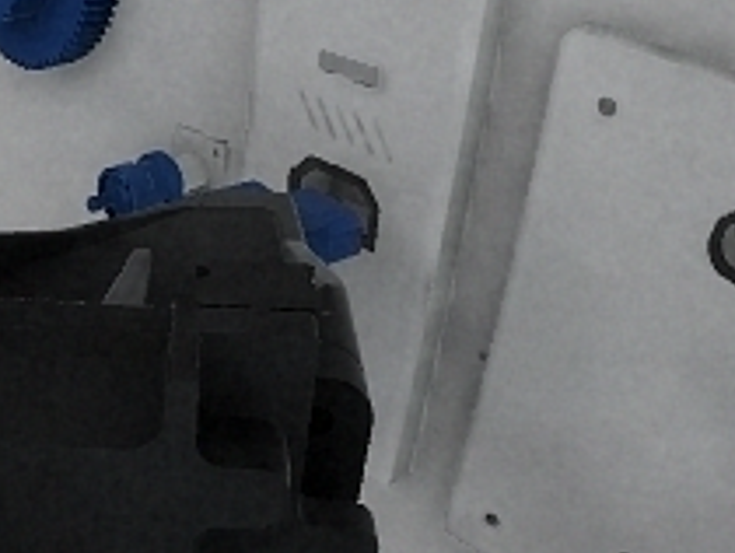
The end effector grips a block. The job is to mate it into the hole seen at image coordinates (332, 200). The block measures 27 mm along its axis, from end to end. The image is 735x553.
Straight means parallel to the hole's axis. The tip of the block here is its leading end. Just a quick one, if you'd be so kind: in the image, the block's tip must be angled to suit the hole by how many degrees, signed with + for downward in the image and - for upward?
-6°

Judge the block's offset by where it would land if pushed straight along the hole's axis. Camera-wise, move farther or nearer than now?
Farther

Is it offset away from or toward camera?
Toward

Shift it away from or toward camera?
Away

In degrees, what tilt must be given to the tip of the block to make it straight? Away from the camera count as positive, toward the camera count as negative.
+8°

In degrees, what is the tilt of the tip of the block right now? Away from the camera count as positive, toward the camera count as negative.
-8°
